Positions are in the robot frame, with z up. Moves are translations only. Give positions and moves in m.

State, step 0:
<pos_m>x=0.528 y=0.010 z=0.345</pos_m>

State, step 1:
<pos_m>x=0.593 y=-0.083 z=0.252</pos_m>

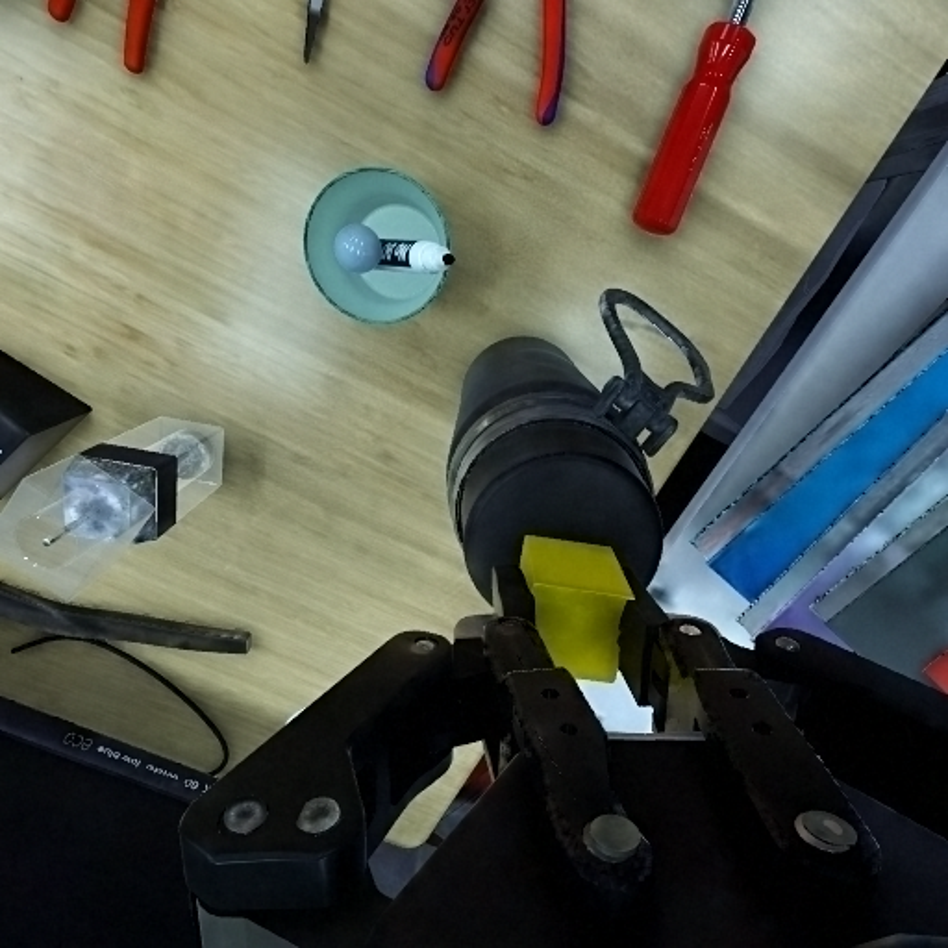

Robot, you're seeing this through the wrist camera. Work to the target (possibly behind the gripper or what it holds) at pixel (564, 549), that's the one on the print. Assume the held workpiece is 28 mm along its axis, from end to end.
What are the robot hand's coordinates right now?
x=0.593 y=-0.083 z=0.252
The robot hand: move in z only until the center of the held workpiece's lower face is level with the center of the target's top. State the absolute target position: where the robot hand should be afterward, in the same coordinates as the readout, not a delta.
x=0.593 y=-0.083 z=0.242
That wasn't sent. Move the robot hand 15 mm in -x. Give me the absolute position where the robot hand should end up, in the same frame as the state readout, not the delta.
x=0.578 y=-0.083 z=0.252
